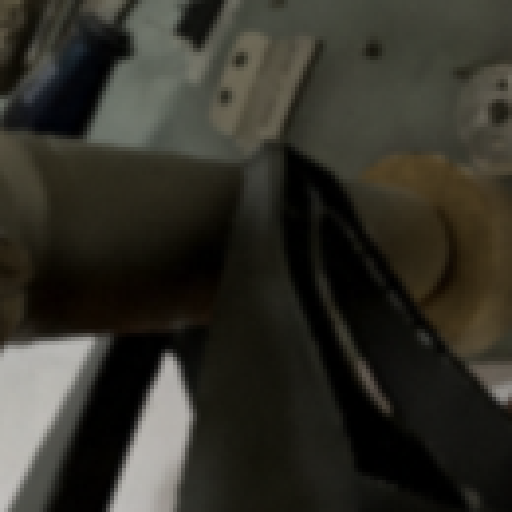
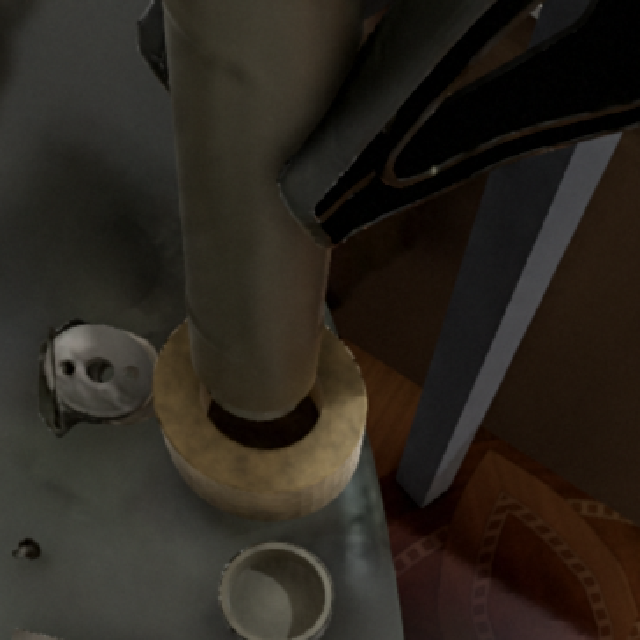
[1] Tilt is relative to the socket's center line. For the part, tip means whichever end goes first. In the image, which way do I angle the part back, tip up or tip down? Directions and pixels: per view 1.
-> Tip down
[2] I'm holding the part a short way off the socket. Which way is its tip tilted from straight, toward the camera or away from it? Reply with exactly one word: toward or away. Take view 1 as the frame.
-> away
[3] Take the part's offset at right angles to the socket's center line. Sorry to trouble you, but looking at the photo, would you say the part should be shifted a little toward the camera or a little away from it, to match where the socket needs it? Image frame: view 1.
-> away
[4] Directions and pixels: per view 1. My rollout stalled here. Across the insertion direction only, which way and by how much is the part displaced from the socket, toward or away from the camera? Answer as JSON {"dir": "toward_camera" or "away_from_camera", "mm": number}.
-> {"dir": "toward_camera", "mm": 1.8}
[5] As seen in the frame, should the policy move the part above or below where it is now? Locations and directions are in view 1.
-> Below
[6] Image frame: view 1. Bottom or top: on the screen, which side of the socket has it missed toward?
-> top
